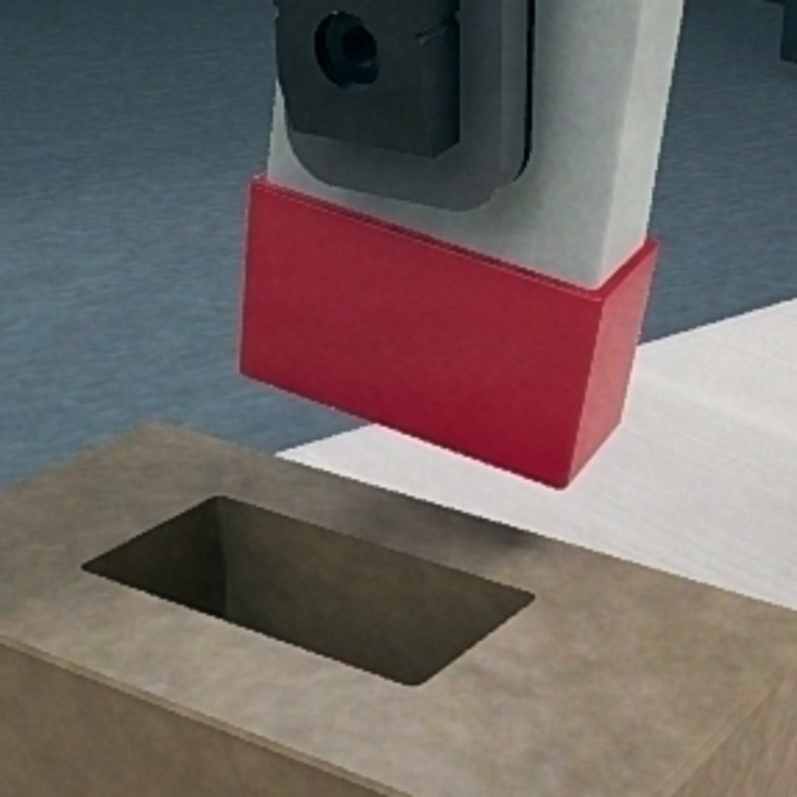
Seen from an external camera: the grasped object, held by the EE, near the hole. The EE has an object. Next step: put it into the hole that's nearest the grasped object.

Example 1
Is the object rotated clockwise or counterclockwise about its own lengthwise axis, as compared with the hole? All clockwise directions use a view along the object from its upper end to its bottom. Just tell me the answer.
counterclockwise

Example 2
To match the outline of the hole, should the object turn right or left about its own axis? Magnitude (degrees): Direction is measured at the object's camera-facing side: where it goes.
left, 9.7°

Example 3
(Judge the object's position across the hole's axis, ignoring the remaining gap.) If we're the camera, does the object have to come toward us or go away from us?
toward us

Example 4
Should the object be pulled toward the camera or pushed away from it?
pulled

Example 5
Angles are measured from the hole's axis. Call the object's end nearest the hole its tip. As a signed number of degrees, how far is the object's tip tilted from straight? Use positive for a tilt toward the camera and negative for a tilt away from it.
-8.4°

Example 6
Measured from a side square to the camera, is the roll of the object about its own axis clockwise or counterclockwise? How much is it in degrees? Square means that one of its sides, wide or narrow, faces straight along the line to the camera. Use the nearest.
clockwise, 21.8°

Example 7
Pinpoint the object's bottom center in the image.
[431, 398]

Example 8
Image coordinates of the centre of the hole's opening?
[306, 581]

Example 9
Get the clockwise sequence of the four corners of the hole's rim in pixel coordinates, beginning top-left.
[75, 567], [217, 493], [540, 595], [416, 689]

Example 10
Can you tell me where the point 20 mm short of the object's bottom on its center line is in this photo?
[455, 227]

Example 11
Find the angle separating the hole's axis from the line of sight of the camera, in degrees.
62.0°

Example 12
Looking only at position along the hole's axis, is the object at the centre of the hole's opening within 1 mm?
no

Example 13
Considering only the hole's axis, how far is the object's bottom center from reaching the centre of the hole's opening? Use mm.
12 mm

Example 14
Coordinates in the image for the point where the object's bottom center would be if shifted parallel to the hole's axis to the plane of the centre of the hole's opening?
[432, 500]
